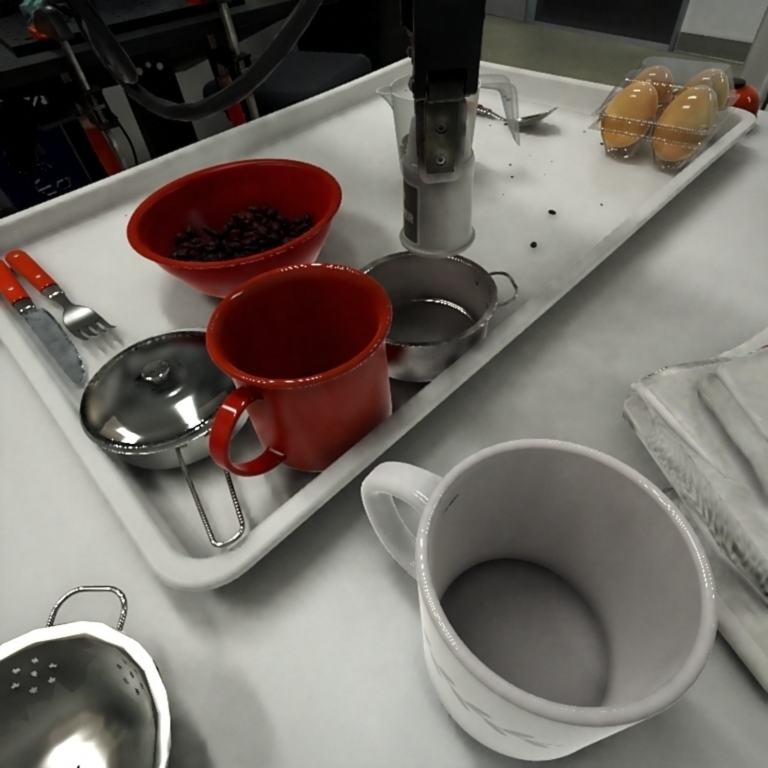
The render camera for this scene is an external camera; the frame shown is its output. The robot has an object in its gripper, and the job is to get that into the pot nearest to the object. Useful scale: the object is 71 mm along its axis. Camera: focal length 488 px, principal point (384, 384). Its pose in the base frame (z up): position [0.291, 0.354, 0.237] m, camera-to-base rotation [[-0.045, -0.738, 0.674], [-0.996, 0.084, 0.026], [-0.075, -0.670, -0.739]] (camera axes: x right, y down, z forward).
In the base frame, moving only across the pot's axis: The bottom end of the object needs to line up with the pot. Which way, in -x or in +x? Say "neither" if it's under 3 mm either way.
-x
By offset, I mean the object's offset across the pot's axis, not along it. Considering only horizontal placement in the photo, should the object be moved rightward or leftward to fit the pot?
It should be moved leftward.
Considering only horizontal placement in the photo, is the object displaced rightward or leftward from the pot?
It's displaced rightward.
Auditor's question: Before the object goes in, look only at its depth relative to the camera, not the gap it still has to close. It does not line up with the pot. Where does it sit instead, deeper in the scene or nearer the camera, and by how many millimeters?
Deeper in the scene, 18.1 mm
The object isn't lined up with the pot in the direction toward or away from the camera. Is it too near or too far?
Too far
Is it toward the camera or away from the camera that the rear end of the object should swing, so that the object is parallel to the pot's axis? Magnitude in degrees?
away, 1°
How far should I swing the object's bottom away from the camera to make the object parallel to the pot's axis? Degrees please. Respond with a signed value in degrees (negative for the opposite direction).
-1
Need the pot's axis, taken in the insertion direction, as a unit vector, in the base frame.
[0.00, 0.00, -1.00]
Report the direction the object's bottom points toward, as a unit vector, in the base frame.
[0.01, 0.01, -1.00]
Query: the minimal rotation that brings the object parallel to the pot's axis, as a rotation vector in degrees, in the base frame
[0, 1, 0]
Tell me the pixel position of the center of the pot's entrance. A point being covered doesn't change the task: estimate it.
(418, 293)
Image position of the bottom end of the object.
(437, 237)
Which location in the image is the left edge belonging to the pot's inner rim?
(348, 294)
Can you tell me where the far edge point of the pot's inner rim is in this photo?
(419, 252)
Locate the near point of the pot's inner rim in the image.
(418, 341)
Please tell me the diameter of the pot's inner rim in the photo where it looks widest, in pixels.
143 px
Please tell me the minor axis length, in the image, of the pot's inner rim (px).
88 px
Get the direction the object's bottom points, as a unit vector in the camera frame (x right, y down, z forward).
[0.07, 0.66, 0.75]
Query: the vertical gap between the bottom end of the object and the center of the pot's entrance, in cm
2.83 cm
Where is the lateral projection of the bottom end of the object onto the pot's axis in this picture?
(417, 254)
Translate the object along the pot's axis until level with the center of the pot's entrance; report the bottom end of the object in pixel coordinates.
(436, 275)
